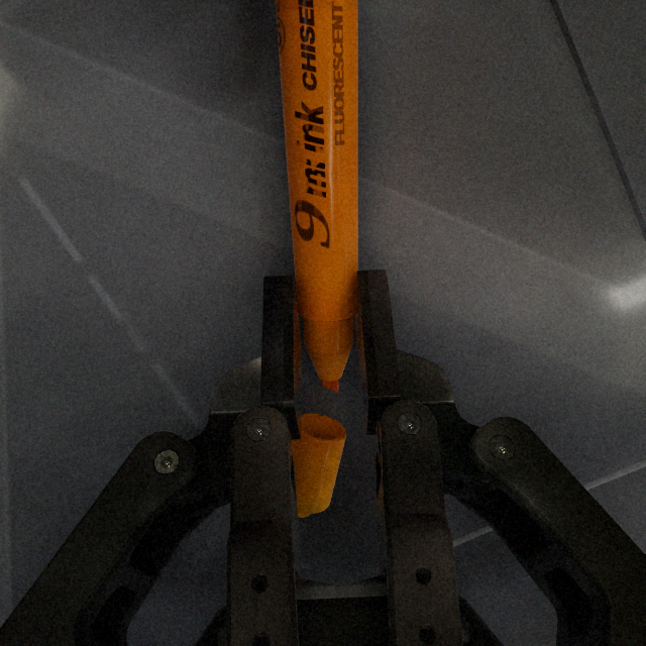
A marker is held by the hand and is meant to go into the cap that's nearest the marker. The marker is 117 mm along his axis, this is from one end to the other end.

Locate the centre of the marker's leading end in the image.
[332, 390]
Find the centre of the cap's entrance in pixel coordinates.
[321, 426]
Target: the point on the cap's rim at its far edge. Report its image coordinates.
[323, 416]
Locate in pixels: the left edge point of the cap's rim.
[299, 420]
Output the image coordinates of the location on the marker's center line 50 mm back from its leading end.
[326, 224]
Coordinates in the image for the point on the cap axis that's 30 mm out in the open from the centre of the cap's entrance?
[346, 335]
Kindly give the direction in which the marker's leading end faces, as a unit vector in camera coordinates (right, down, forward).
[0.04, 0.91, 0.41]
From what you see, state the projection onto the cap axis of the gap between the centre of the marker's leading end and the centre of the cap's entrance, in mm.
12 mm
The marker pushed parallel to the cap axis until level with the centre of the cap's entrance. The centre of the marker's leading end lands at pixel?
[323, 424]
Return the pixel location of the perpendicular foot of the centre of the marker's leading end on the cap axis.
[330, 392]
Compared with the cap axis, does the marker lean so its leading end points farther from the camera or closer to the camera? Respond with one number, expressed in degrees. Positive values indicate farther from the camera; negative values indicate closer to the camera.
8
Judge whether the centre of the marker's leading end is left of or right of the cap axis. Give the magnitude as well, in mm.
0 mm
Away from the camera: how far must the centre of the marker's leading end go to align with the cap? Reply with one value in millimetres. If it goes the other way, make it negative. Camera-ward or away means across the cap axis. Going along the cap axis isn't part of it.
-2
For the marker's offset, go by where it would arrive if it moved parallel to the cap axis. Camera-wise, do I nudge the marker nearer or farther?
nearer
